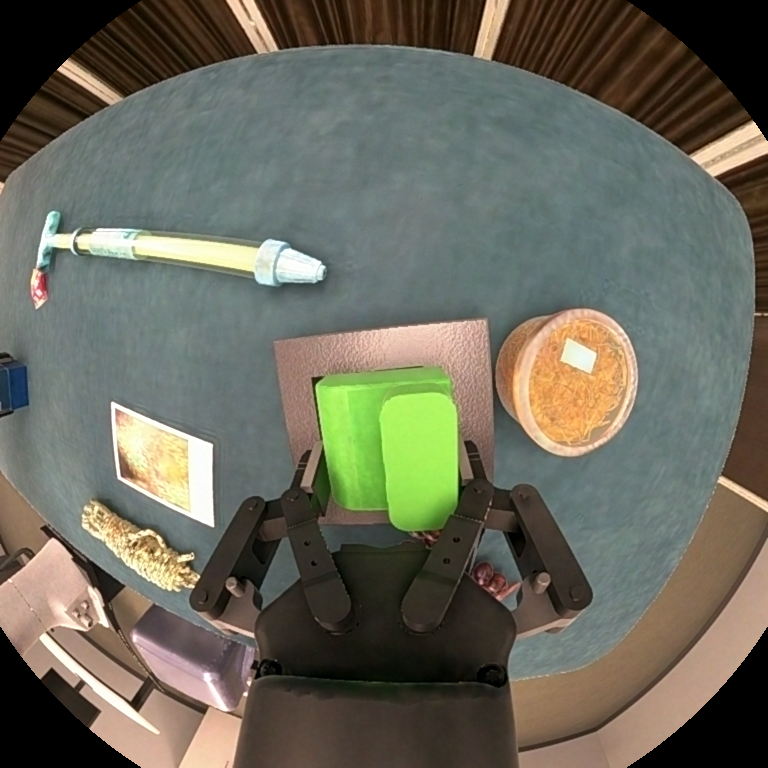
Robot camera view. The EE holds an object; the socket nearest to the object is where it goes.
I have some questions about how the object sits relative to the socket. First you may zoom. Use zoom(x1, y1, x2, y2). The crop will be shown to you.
zoom(280, 270, 530, 520)
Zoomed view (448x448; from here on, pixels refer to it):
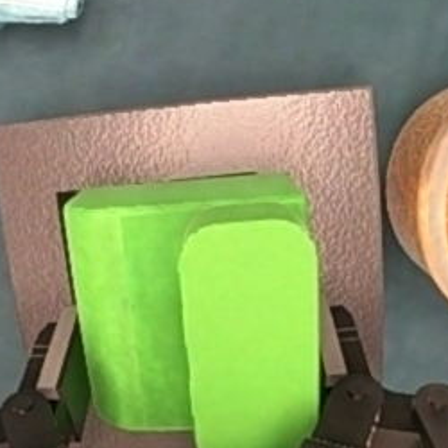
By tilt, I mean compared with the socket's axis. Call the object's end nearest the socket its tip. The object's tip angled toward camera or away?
toward
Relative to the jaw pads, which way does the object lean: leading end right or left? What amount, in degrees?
0 degrees
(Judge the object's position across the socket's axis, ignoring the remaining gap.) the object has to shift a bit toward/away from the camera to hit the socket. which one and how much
away, 4.5 mm
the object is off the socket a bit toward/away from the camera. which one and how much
toward, 4.5 mm
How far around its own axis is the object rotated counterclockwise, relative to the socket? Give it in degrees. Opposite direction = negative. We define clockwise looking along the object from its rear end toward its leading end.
-1
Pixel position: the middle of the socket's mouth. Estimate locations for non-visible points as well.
(165, 280)
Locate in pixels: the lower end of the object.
(194, 279)
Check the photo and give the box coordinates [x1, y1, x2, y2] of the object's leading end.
[83, 171, 297, 371]
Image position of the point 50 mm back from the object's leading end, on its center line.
(182, 349)
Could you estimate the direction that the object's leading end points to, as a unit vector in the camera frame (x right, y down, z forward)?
[0.06, -0.19, 0.98]
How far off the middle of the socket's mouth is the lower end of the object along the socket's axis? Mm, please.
5.1 mm
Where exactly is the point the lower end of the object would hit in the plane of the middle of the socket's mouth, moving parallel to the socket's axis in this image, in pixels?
(194, 274)
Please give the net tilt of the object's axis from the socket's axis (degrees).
2 degrees
